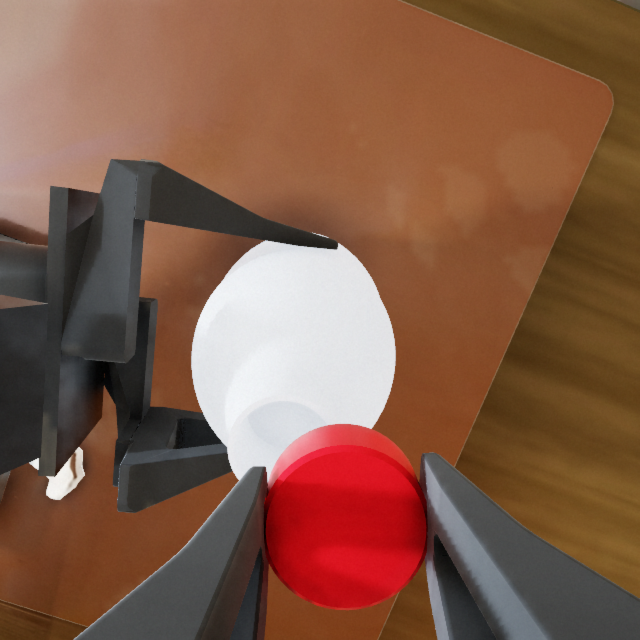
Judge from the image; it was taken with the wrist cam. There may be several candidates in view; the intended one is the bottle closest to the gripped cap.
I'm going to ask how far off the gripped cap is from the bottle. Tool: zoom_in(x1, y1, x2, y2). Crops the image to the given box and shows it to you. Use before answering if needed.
zoom_in(100, 260, 480, 640)
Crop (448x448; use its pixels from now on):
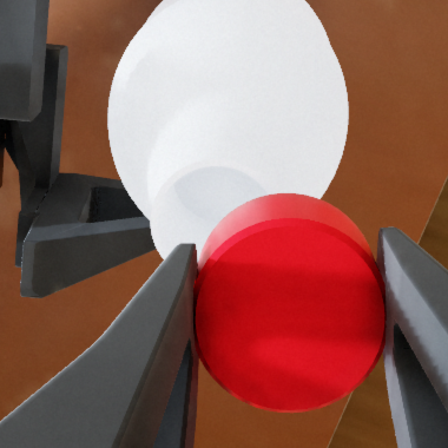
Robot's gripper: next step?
Swing the gripped cap's rear end 5° farther from the camera, pivoting on its leading end. Shift the gripped cap 12 mm left and 7 mm closer to the camera. Then slide it straight on.
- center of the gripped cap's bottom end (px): (286, 280)
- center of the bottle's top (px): (216, 223)
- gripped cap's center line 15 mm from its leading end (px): (289, 318)
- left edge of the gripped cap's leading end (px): (196, 281)
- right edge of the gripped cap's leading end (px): (375, 280)
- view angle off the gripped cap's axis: 21°
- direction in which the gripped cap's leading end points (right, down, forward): [0.00, -0.07, 1.00]
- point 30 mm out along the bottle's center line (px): (206, 302)
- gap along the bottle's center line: 10 mm
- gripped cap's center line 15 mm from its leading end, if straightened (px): (291, 326)
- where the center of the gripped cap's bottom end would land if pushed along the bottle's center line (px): (283, 255)
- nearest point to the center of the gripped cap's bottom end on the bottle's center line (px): (213, 245)
